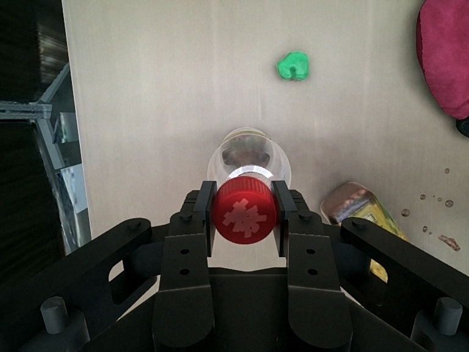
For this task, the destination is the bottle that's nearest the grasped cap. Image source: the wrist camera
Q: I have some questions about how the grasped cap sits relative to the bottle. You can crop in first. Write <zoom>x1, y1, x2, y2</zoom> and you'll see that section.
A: <zoom>180, 120, 310, 250</zoom>
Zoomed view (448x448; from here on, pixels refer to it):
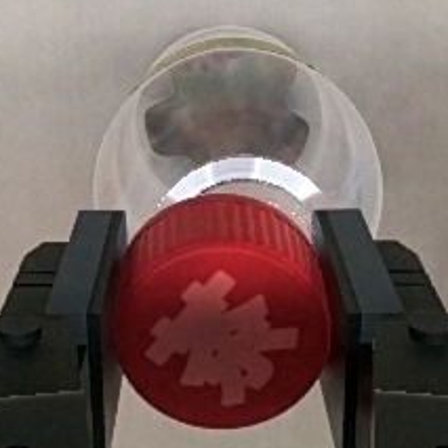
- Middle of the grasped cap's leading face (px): [219, 286]
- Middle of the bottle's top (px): [247, 278]
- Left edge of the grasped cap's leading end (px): [118, 291]
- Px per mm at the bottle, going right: 6.7
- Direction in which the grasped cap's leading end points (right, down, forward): [0.01, -0.37, 0.93]
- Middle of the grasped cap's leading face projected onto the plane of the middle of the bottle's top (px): [219, 277]
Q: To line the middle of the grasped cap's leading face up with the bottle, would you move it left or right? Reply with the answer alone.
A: Right
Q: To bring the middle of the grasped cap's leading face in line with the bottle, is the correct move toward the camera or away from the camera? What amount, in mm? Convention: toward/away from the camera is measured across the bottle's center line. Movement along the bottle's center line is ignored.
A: 0.3 mm away
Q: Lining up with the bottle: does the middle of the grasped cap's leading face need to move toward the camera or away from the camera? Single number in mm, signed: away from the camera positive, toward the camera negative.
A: 0.3
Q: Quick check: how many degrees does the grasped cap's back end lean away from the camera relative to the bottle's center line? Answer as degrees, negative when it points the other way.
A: 11
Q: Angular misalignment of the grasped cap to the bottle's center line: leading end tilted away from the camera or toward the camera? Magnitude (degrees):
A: 11° toward
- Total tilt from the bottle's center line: 11°
